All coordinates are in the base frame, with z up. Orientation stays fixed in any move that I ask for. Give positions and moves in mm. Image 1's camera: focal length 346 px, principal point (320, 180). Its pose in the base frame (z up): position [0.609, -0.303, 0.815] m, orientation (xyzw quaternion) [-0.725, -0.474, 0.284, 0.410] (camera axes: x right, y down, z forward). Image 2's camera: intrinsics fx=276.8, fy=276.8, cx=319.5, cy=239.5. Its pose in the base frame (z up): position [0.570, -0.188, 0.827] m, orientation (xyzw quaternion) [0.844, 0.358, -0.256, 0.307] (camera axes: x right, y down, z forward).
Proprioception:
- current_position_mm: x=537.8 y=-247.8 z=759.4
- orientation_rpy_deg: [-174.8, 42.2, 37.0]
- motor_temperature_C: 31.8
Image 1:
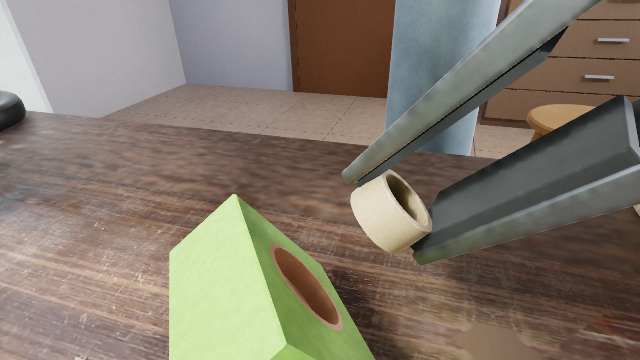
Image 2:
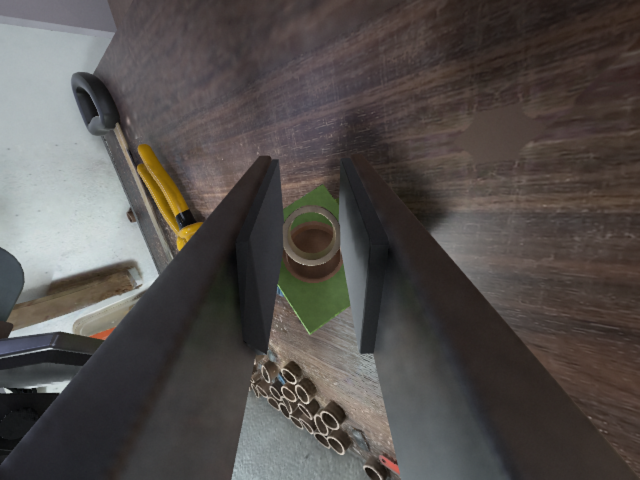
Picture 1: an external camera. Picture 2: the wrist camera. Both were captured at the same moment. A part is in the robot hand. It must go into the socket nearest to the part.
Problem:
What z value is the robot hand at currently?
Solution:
759.4 mm
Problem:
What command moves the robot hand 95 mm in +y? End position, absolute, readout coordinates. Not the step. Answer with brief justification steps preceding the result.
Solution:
Now at x=537.8 y=-247.8 z=759.4
Move by x=0.0 y=95.0 z=0.0
x: 537.8 + 0.0 = 537.8
y: -247.8 + 95.0 = -152.8
z: 759.4 + 0.0 = 759.4
Final answer: x=537.8 y=-152.8 z=759.4
